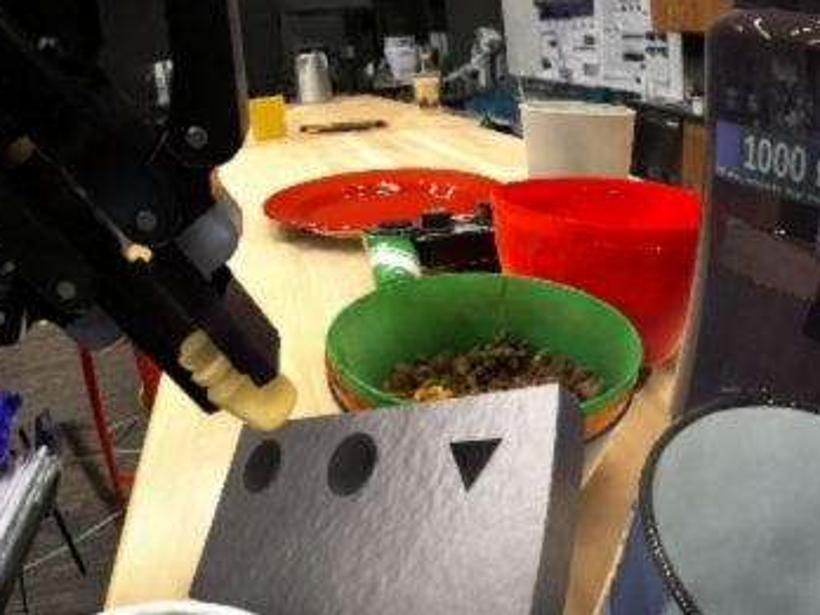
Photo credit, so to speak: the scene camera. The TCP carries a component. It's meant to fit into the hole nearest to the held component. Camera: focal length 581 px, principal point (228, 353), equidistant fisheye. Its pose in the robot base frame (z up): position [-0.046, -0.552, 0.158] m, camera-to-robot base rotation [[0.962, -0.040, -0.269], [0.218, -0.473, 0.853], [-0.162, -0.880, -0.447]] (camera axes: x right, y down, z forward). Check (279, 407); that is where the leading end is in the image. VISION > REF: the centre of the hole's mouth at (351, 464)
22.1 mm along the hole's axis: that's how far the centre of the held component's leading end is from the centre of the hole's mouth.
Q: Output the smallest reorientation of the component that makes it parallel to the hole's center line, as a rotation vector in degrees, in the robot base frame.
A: [2, -3, 0]

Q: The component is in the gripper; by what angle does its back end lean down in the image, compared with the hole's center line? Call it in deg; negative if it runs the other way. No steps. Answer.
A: -3

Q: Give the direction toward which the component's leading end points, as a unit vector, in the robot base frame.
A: [0.54, 0.31, -0.78]

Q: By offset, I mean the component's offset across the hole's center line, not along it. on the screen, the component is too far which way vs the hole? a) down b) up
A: b

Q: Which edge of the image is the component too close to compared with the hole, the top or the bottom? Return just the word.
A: top

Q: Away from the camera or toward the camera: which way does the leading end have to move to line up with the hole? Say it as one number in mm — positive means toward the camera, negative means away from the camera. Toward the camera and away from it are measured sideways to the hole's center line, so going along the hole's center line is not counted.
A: 8.1

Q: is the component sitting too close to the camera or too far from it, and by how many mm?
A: too far from the camera, 8.1 mm
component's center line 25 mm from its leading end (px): (202, 354)
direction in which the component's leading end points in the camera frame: [0.72, 0.52, 0.47]
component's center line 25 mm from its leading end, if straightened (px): (198, 359)
